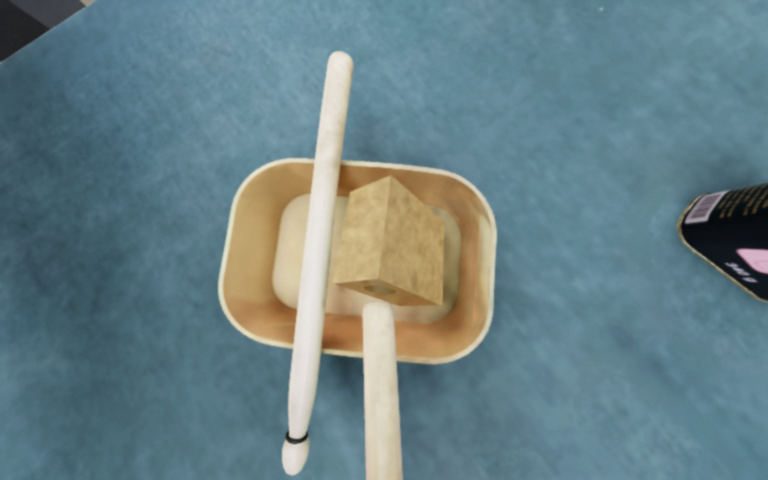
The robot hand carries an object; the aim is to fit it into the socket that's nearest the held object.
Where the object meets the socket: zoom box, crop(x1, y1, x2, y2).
crop(260, 220, 450, 410)
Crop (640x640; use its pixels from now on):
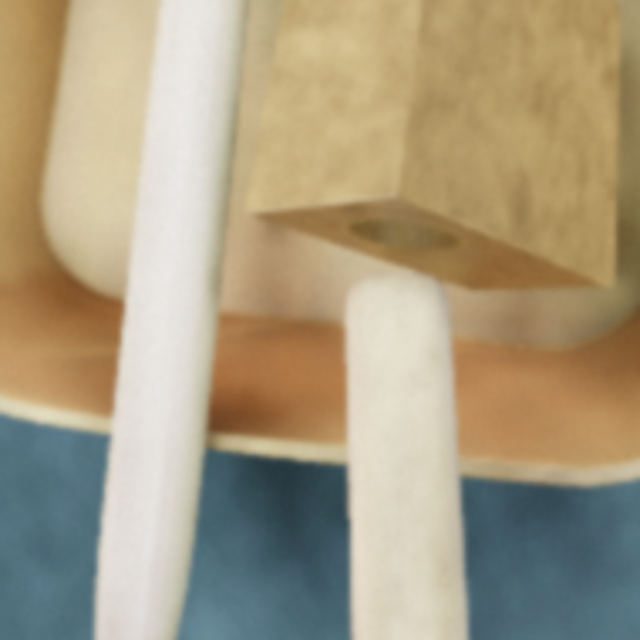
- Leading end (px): [396, 276]
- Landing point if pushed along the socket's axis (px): [401, 235]
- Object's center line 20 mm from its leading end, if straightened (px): [379, 417]
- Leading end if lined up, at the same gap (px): [399, 276]
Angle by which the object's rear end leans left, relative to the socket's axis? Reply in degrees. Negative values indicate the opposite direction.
-9
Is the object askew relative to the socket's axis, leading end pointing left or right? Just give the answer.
Left
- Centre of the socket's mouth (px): [404, 235]
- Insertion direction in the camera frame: [0.11, -0.91, 0.40]
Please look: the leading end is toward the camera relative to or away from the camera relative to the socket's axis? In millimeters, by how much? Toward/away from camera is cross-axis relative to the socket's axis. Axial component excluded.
Can't tell exactly from this view: somewhere between 6 mm toward and 4 mm away. I'd look again from closer, or from another side.
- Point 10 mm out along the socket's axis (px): [397, 301]
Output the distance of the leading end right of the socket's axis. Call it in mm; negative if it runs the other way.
-1
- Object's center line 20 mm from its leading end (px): [400, 418]
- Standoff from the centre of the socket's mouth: 6 mm
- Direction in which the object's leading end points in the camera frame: [-0.04, -0.92, 0.39]
